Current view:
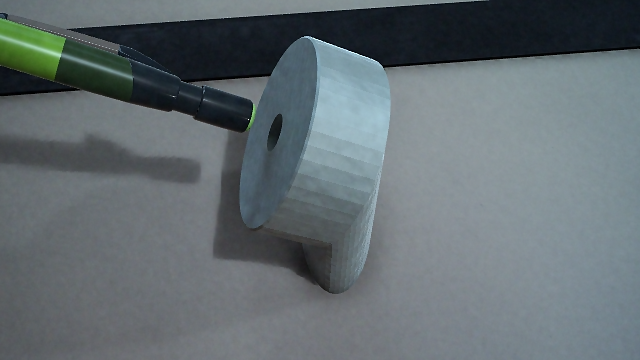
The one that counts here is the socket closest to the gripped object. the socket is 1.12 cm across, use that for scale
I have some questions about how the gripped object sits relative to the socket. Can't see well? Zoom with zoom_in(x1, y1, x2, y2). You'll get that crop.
zoom_in(110, 20, 320, 230)
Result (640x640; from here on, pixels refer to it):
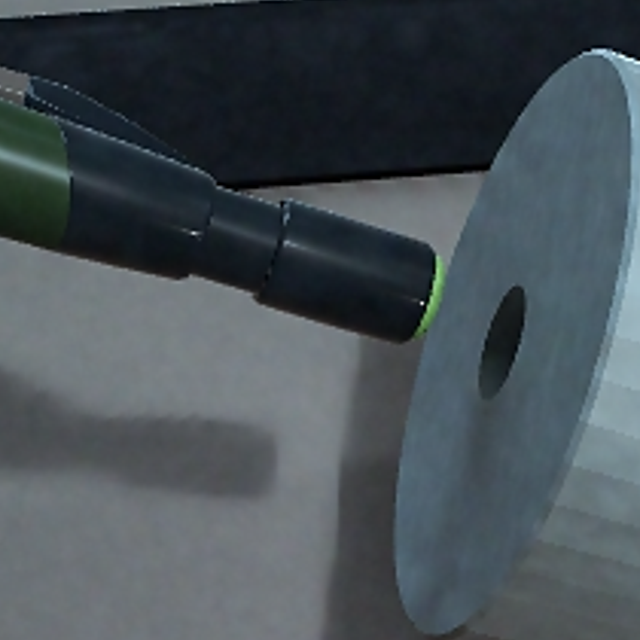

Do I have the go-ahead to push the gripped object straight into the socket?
Not yet. Move the gripped object 1.9 mm down in the image and 1.3 mm towards the camera. Then guide it straight in.
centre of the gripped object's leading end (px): (434, 300)
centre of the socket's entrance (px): (501, 342)
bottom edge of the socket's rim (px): (484, 400)
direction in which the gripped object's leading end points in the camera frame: [0.90, 0.25, 0.36]
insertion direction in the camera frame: [0.90, 0.25, 0.36]
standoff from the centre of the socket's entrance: 6.9 mm
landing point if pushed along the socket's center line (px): (503, 322)
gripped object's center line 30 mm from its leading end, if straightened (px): (111, 202)
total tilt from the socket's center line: 0 degrees
